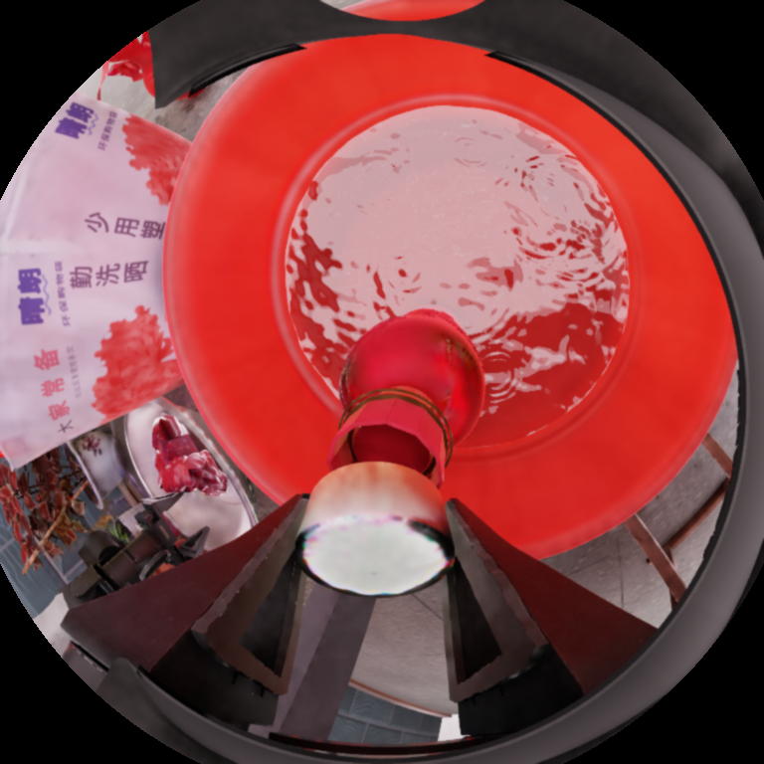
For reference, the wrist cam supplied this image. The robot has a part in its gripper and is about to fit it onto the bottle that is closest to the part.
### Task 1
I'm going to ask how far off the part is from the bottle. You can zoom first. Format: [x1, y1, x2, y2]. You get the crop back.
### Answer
[220, 390, 450, 620]
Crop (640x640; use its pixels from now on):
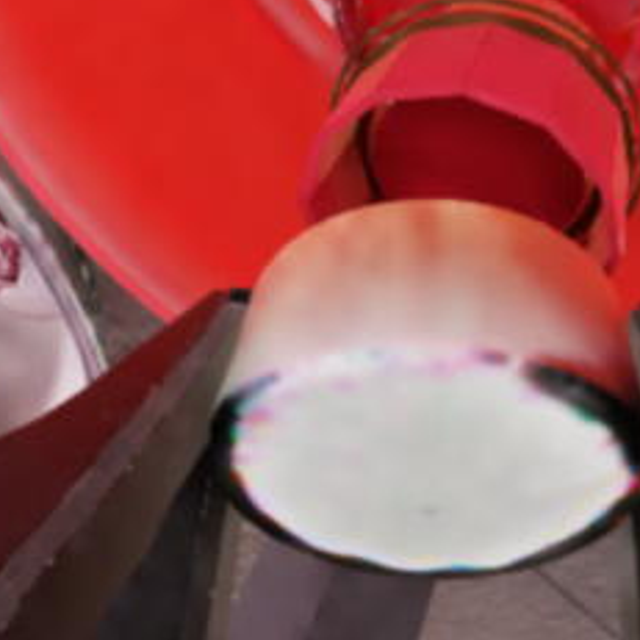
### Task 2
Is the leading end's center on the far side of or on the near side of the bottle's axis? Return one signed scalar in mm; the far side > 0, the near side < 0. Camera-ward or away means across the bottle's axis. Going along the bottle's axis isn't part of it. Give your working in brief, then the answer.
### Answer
Leading end at (435, 340), bottle at (454, 232)
Gap along the axis ≈ 6.6 mm
Pushed straight on, it lands at (447, 305)
Its miss has a component of 71.6 px to the far side
Scale that way ≈ 5.91 px/mm
Offset = 71.6 / 5.91 = 12.1 mm
Answer: 12.1
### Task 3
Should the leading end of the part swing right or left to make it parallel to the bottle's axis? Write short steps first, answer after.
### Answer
Leading end at (435, 340)
20 mm back along its center line: (429, 473)
If it were straight, that would be at (389, 464)
The difference has a component of 40.9 px right
At about 9.58 px/mm, that's 40.9 / 9.58 = 4.3 mm
Its tail end leans asin(4.3 / 20) = 12° that way, so its leading end points left
Answer: Right
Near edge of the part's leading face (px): (487, 201)
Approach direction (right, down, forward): [0.23, -0.32, 0.92]
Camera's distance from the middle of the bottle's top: 9.9 cm
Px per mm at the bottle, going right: 8.3
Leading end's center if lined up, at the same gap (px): (441, 265)
